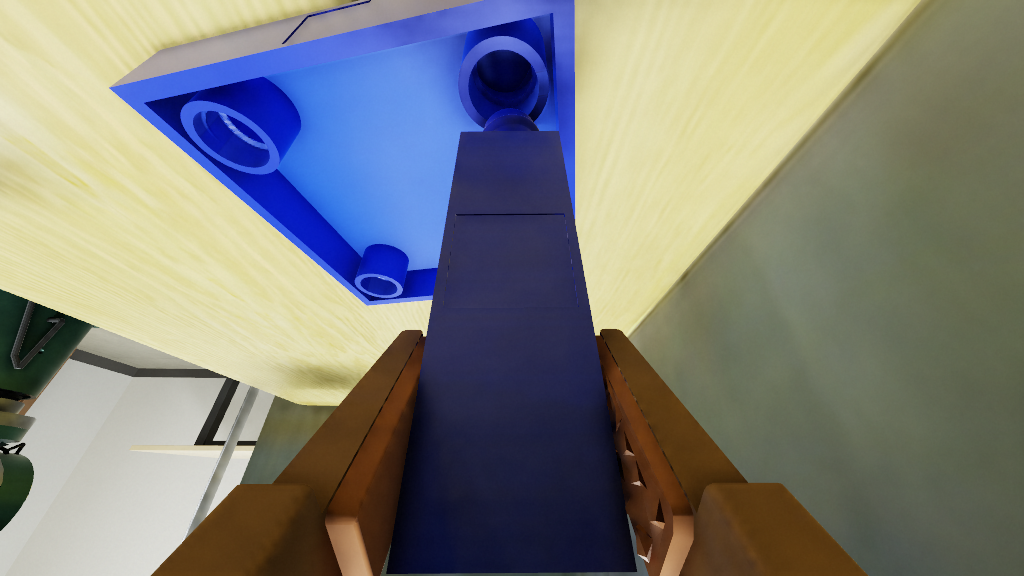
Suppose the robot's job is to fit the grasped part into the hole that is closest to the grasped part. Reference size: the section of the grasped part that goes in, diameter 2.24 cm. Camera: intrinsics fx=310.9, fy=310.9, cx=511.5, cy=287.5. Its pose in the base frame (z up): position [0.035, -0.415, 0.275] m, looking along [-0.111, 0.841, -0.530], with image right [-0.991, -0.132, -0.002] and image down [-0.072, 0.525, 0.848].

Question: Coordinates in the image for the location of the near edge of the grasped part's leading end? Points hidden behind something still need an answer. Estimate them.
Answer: (510, 106)

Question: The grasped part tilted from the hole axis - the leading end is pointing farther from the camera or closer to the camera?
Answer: farther

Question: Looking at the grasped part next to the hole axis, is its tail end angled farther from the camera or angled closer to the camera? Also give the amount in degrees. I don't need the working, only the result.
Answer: 3.2 degrees closer

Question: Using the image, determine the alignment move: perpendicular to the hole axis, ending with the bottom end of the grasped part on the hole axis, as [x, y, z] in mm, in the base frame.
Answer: [3.9, -14.0, 0.0]

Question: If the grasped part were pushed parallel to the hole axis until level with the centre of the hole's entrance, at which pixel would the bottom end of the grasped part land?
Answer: (509, 130)

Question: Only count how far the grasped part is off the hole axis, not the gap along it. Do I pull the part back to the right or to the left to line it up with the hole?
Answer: left

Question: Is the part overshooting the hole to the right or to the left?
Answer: right

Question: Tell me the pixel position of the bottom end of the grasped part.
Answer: (509, 135)

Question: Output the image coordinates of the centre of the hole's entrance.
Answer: (503, 90)

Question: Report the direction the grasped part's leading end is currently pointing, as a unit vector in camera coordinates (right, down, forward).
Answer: [-0.01, -0.82, 0.58]

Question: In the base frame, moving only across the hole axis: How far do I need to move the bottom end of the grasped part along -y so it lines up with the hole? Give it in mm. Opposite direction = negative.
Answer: +14

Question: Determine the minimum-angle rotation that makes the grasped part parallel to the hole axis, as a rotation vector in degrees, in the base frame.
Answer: [-3, 0, 0]

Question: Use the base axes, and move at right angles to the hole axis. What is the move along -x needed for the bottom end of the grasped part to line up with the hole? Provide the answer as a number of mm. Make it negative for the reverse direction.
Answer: -4

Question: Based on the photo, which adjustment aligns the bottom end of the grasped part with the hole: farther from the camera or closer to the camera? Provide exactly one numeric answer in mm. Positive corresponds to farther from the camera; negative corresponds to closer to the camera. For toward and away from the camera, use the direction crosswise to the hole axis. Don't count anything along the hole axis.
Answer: -14

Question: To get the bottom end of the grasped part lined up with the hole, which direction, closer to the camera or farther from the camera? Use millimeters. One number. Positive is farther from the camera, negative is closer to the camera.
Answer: -14

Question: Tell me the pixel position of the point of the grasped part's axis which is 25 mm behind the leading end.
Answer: (509, 174)
